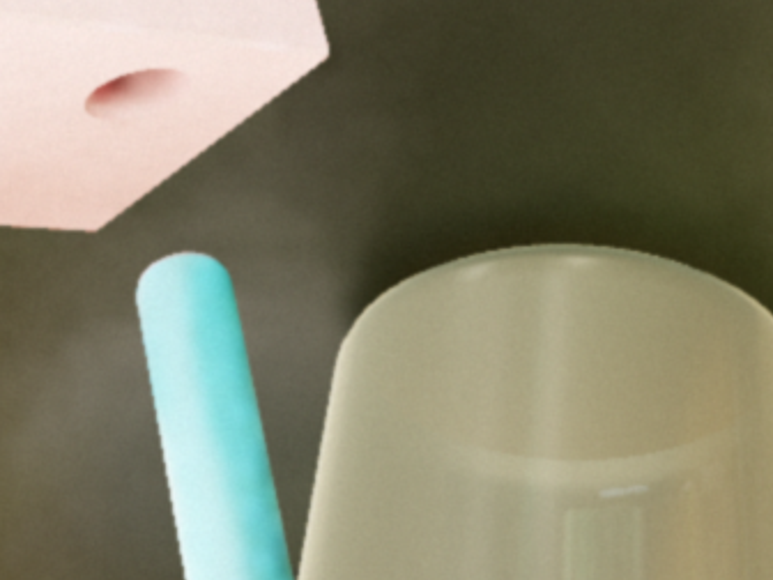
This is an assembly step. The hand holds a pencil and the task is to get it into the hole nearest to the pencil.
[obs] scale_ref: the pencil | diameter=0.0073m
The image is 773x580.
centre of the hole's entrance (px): (138, 94)
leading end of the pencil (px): (182, 280)
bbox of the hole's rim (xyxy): [84, 68, 191, 119]
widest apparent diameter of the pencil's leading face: 96 px
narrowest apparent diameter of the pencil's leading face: 67 px
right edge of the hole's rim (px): (191, 80)
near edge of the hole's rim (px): (132, 72)
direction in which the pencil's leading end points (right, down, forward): [-0.13, -0.76, 0.64]
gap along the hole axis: 17 mm
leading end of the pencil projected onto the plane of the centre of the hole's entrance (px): (130, 78)
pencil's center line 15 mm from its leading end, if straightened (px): (229, 465)
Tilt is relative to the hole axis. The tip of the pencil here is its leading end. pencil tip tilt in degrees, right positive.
2.5
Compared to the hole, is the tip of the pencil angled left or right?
Right.
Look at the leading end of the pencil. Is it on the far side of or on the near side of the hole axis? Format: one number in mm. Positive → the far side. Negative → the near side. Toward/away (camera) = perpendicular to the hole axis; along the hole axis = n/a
-3
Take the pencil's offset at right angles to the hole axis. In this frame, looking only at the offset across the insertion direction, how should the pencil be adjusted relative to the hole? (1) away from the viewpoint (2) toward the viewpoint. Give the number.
1
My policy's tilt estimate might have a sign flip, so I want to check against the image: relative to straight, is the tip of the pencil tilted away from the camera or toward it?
The tip is tilted away from the camera.
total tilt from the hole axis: 24.3 degrees
